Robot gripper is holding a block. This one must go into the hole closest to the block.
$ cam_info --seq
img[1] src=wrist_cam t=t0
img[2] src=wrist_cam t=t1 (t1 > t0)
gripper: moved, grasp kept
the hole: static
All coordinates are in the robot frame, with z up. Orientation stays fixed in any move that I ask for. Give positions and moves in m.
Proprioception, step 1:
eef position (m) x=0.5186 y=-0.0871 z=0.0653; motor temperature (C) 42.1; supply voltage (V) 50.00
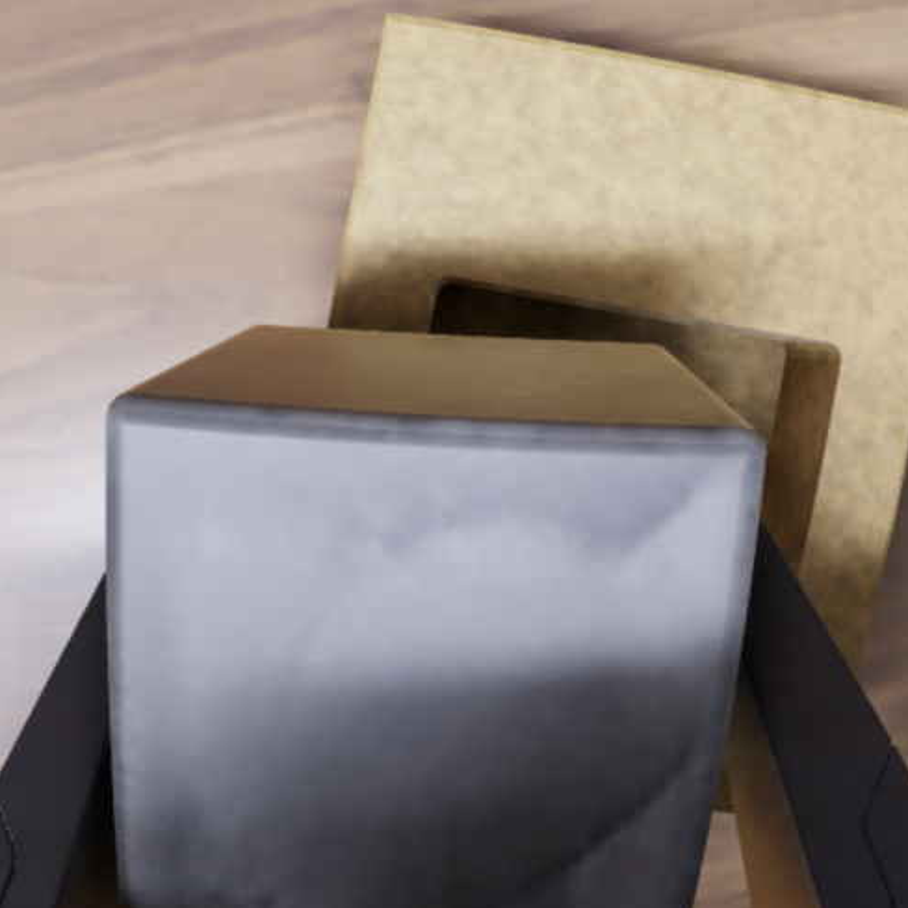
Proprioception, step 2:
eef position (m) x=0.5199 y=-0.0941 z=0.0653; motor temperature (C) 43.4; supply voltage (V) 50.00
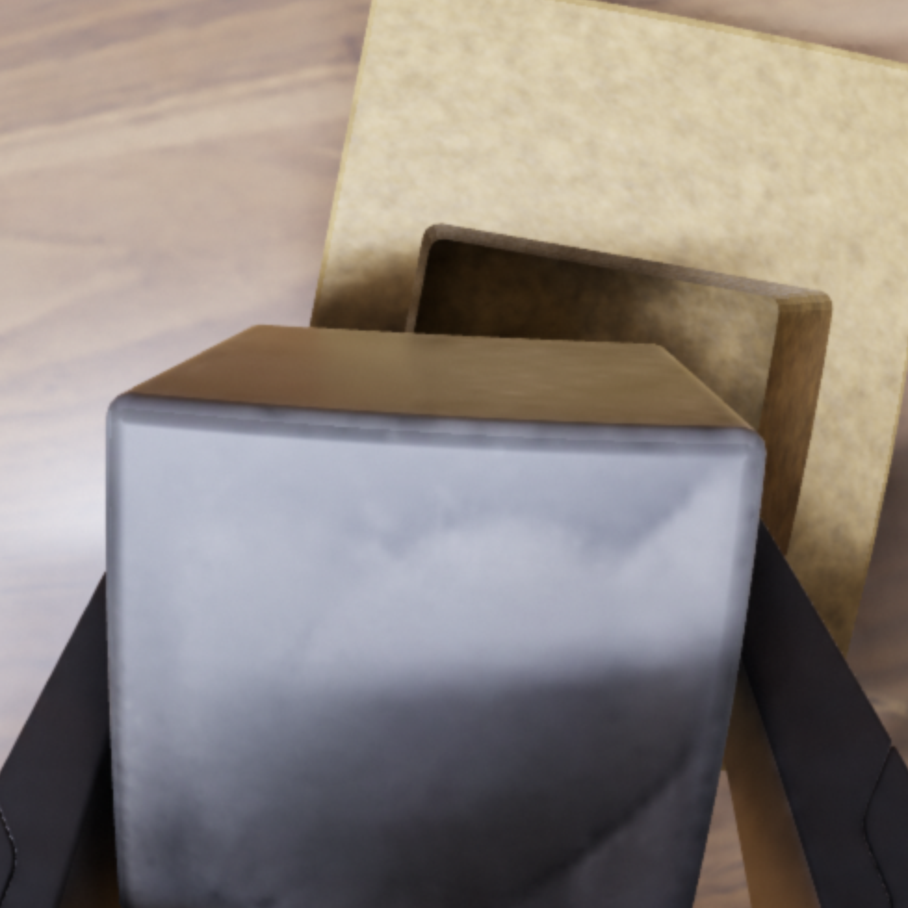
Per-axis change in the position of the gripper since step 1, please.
x=0.0013 y=-0.0070 z=0.0000

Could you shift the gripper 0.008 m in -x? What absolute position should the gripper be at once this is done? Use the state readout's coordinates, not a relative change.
x=0.5119 y=-0.0941 z=0.0653
